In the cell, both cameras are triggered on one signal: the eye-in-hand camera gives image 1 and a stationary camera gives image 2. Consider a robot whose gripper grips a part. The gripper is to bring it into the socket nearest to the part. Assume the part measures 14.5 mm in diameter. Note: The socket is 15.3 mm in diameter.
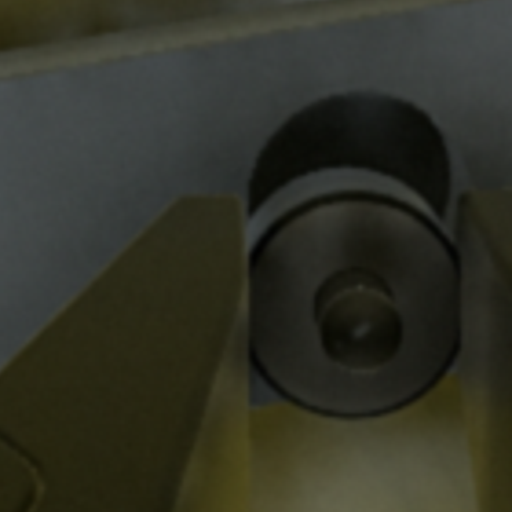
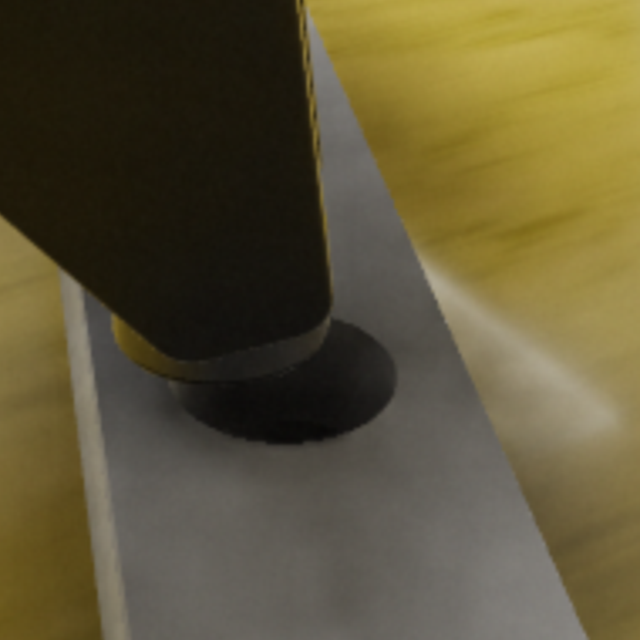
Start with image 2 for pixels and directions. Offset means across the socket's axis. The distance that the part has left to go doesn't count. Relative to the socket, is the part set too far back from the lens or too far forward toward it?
Too far back from the lens, 1 mm.

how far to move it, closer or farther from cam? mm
closer, 1 mm

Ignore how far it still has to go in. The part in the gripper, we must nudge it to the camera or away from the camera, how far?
To the camera, 1 mm.

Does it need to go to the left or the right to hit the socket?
right

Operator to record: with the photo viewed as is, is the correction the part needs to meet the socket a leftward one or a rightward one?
Rightward

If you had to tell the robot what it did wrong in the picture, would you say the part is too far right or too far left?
I'd say it's too far left.
